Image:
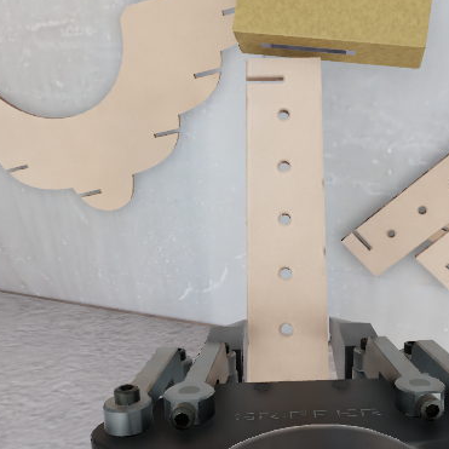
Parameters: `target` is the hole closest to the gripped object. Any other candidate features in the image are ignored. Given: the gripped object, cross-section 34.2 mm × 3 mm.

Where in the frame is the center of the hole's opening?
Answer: [307, 49]
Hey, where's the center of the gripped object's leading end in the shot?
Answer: [283, 59]
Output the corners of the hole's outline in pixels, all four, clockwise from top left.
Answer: [269, 43], [346, 50], [346, 54], [270, 47]
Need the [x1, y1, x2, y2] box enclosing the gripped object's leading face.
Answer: [245, 57, 320, 62]
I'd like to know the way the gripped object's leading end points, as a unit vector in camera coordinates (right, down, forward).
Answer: [-0.02, -0.99, 0.15]
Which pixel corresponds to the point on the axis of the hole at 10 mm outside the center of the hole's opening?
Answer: [304, 70]
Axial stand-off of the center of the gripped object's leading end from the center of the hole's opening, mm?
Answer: 5 mm
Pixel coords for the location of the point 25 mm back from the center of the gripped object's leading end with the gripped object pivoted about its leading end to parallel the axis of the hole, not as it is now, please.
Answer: [275, 112]
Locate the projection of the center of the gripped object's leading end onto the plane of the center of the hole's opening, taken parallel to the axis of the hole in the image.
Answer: [284, 49]
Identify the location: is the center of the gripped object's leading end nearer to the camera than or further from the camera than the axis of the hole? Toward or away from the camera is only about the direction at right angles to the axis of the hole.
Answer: Further
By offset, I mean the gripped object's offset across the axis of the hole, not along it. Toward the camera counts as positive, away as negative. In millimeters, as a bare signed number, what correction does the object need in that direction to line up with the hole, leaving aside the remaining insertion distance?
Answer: 5
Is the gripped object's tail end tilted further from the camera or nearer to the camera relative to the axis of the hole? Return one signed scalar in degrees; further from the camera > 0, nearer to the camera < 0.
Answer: -5.5
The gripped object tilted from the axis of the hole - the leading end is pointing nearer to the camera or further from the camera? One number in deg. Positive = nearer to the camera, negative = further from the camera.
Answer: -5.5
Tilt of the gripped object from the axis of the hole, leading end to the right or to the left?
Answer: Left
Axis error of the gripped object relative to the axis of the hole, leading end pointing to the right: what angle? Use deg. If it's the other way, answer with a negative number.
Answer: -8.8
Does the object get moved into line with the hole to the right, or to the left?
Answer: right
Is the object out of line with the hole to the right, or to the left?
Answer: left
